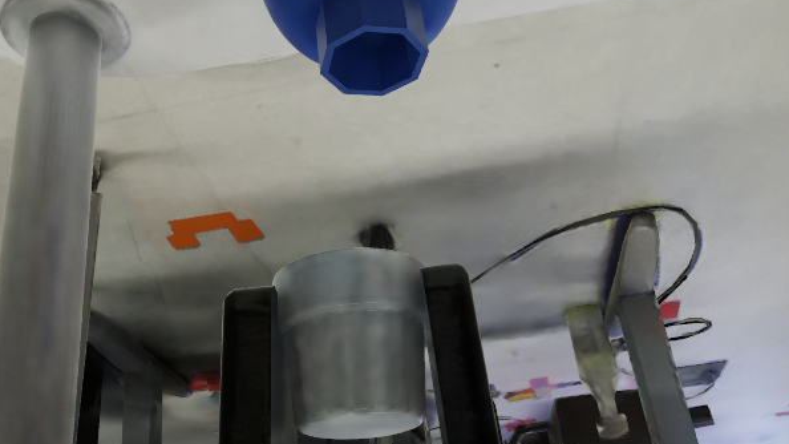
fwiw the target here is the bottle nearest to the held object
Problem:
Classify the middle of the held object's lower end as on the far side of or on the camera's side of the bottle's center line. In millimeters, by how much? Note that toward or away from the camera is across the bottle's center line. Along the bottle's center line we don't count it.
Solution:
far side, 5 mm
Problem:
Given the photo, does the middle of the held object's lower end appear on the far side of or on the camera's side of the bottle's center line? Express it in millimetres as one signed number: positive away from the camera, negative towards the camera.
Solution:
5
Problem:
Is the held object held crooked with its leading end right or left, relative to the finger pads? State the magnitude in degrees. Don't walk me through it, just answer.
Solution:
right, 1 degree
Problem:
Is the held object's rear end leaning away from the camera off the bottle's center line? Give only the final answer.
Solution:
yes
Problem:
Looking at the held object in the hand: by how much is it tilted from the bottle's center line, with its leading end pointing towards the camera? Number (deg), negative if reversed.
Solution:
3
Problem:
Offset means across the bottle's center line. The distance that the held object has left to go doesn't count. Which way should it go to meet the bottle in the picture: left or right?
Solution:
Right
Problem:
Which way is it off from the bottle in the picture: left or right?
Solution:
Left
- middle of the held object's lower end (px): (349, 277)
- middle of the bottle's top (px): (373, 62)
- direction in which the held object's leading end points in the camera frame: [-0.07, -0.89, 0.45]
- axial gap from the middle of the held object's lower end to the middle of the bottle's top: 39 mm
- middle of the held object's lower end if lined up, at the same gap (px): (397, 258)
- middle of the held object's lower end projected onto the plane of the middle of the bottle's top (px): (332, 86)
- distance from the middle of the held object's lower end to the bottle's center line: 9 mm
